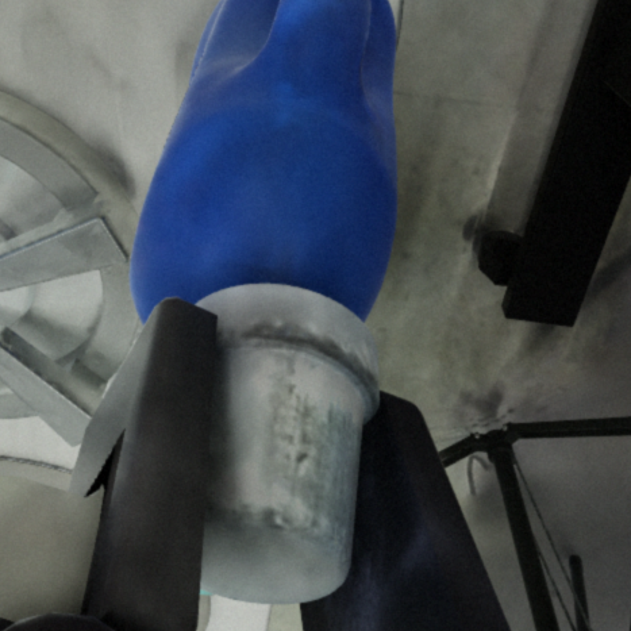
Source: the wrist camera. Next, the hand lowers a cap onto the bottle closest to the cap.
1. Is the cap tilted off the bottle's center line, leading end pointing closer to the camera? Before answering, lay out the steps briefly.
Leading end at [276, 350]
20 mm back along its center line: [255, 517]
If it were straight, that would be at [261, 498]
The difference has a component of 21.7 px farther from the camera
At about 6.52 px/mm, that's 21.7 / 6.52 = 3.3 mm
Its rear end leans asin(3.3 / 20) = 9° that way, so its leading end points closer to the camera
Final answer: Yes
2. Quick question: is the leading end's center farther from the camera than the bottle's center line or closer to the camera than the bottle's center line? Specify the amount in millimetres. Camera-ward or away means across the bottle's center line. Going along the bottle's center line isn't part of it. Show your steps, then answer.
Leading end at [276, 350], bottle at [250, 321]
Gap along the axis ≈ 4.1 mm
Pushed straight on, it lands at [279, 327]
Its miss has a component of 1.9 px farther from the camera
Scale that way ≈ 5.84 px/mm
Offset = 1.9 / 5.84 = 0.3 mm
Final answer: 0.3 mm farther
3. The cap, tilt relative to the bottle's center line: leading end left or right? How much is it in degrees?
1° right
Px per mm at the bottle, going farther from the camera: 5.8
